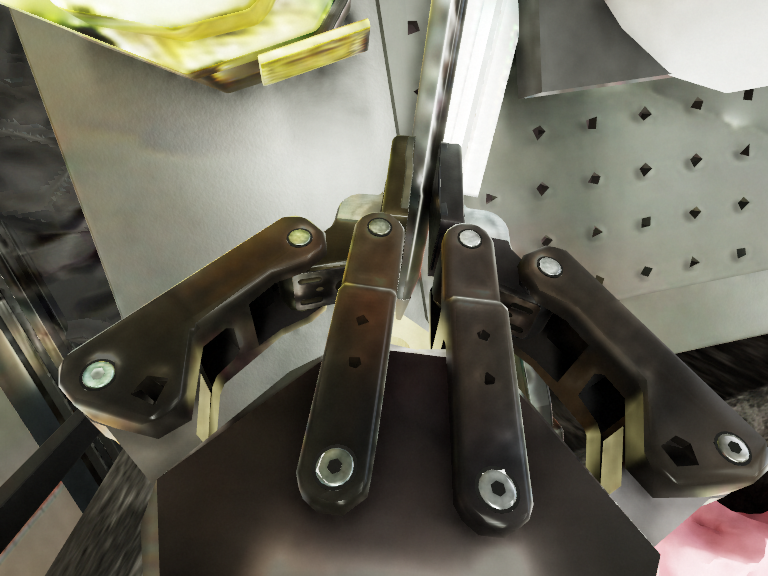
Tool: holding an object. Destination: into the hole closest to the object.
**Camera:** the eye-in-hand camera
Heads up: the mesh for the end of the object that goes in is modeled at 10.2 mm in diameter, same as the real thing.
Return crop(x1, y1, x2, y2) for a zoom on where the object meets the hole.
crop(280, 220, 470, 410)
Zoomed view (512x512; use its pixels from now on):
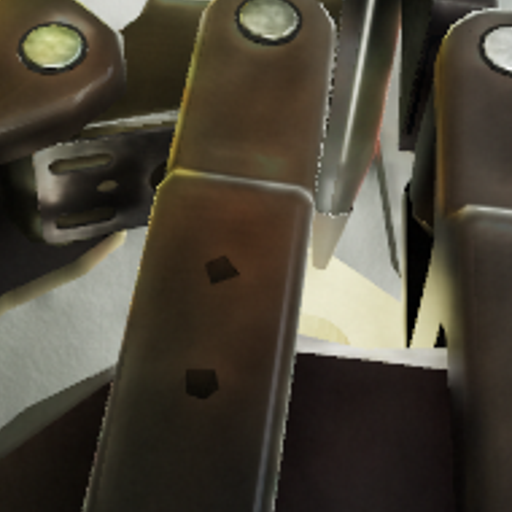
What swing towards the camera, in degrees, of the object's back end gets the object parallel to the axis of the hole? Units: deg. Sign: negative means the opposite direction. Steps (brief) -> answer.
Leading end at (319, 265)
30 mm back along its center line: (351, 67)
If it were straight, that would be at (345, 88)
The difference has a component of 25.5 px farther from the camera
At about 4.35 px/mm, that's 25.5 / 4.35 = 5.9 mm
Its back end leans asin(5.9 / 30) = 11° that way, so its leading end points closer to the camera
Answer: 11
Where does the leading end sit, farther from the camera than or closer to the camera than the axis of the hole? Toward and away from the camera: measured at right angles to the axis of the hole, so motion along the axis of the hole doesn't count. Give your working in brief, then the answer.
Leading end at (319, 265), hole at (303, 347)
Gap along the axis ≈ 14.2 mm
Pushed straight in, it lands at (309, 337)
Its miss has a component of 10.9 px farther from the camera
Scale that way ≈ 4.93 px/mm
Offset = 10.9 / 4.93 = 2.2 mm
Answer: Farther
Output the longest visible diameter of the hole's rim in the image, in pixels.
96
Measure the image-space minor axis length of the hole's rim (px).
69
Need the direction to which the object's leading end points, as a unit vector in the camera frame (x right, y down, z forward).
[-0.12, 0.88, 0.46]
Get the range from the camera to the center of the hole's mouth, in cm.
18.1 cm
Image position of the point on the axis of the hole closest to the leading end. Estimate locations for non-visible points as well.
(313, 275)
